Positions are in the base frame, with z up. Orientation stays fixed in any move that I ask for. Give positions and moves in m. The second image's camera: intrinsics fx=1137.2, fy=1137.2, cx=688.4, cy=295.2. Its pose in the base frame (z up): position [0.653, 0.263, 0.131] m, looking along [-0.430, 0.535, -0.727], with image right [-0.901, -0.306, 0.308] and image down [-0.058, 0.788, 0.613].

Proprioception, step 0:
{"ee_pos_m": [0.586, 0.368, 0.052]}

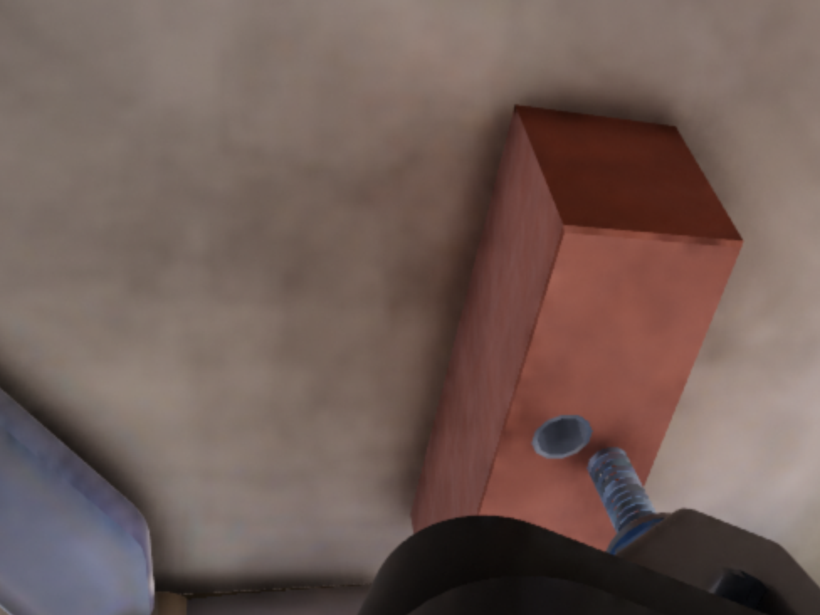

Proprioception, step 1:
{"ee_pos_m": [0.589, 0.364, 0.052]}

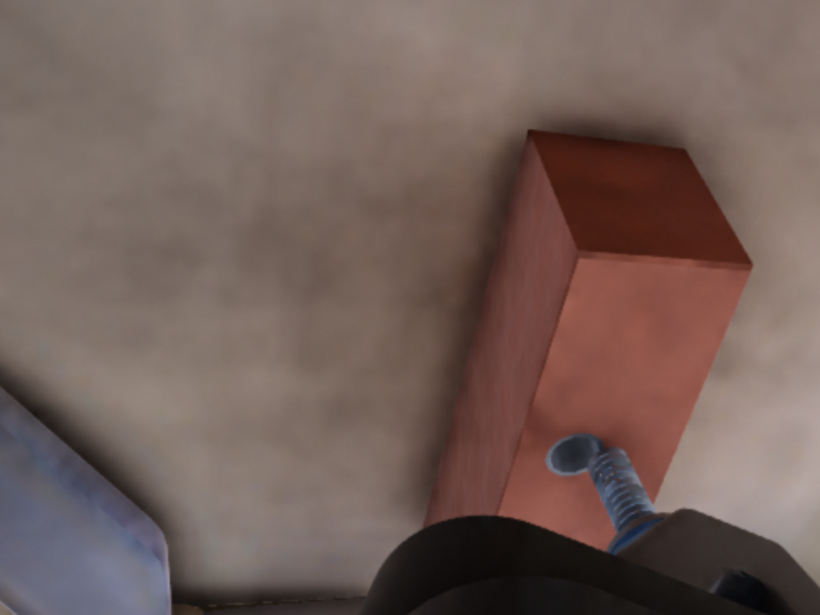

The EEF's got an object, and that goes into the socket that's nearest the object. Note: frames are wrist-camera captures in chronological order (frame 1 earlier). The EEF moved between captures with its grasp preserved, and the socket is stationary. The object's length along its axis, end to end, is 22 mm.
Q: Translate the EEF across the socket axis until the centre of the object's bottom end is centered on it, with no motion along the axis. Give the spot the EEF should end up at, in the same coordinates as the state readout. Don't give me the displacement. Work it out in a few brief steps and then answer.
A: Now at [0.589, 0.364, 0.052]
Move by [0.004, 0.000, 0.000]
x: 0.589 + 0.004 = 0.593
y: 0.364 + 0.000 = 0.364
z: 0.052 + 0.000 = 0.052
Final answer: [0.593, 0.364, 0.052]

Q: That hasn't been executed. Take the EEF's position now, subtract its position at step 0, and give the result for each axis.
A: [0.003, -0.004, 0.000]

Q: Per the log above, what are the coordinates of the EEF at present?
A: [0.589, 0.364, 0.052]
